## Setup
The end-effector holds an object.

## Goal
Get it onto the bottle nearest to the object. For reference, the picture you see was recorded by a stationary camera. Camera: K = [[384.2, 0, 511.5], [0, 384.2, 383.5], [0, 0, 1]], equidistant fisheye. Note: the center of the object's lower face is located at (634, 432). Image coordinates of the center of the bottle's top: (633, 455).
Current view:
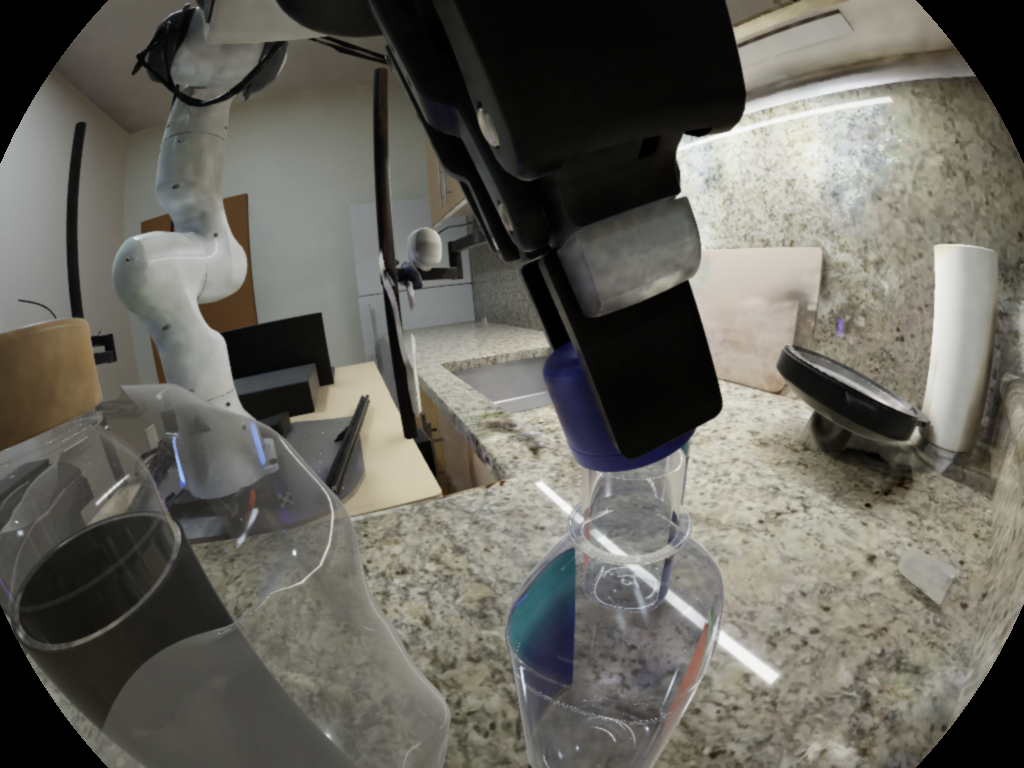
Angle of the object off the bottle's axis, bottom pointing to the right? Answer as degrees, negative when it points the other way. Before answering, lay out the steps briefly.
Bottom at (634, 432)
10 mm back along its center line: (622, 394)
If it were straight, that would be at (634, 390)
The difference has a component of 12.6 px to the left
At about 4.43 px/mm, that's 12.6 / 4.43 = 2.8 mm
Its tail end leans asin(2.8 / 10) = 16° that way, so its bottom points to the right
=> 16

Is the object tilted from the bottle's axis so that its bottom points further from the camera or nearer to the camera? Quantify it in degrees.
Further, 7°

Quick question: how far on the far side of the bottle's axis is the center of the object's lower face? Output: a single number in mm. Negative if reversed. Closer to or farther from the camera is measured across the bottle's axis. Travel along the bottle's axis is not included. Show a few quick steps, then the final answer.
Bottom at (634, 432), bottle at (633, 455)
Gap along the axis ≈ 6.1 mm
Pushed straight on, it lands at (633, 455)
Its miss has a component of 0.1 px further from the camera
Scale that way ≈ 1.85 px/mm
Offset = 0.1 / 1.85 = 0.1 mm
=> 0.1

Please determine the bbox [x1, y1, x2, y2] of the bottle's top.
[581, 435, 685, 482]

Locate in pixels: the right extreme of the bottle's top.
(686, 456)

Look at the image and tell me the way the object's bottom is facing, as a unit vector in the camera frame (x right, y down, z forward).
[0.38, 0.89, 0.26]

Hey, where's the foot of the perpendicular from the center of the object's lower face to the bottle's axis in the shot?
(634, 432)

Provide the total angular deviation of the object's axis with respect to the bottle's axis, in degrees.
18°

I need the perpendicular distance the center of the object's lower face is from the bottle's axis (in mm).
0.1 mm
